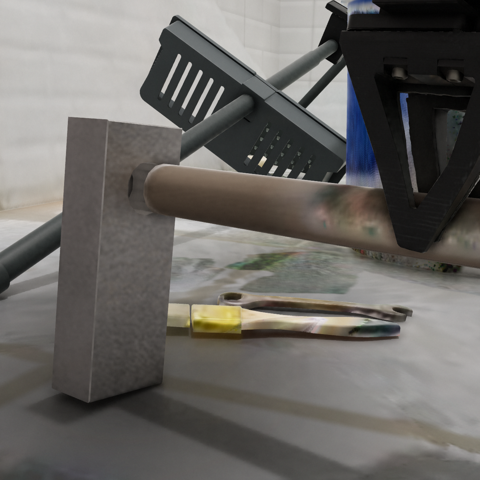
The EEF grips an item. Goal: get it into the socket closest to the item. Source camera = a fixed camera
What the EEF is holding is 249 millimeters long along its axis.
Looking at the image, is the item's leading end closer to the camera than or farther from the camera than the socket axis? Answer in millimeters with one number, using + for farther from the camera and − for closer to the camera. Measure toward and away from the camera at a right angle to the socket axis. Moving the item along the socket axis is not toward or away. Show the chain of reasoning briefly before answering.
Leading end at (161, 189), socket at (147, 188)
Gap along the axis ≈ 1.0 mm
Pushed straight in, it lands at (159, 188)
Its miss has a component of 12.3 px farther from the camera
Scale that way ≈ 1.38 px/mm
Offset = 12.3 / 1.38 = 8.9 mm
Answer: +8.9
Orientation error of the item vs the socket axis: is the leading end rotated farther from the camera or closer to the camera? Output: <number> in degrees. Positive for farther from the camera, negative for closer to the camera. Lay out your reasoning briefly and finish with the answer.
If it were straight, the item would be seen about 47° from end-on
It's seen about 47° from end-on
Its rear end leans 47 - 47 = 0°
Answer: 0
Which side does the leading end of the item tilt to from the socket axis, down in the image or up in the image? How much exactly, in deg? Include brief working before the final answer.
Leading end at (161, 189)
50 mm back along its center line: (238, 199)
If it were straight, that would be at (238, 200)
The difference has a component of 0.2 px up in the image
At about 2.13 px/mm, that's 0.2 / 2.13 = 0.1 mm
Its rear end leans asin(0.1 / 50) = 0° that way
Answer: 0°
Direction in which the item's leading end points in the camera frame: [-0.79, -0.14, 0.59]
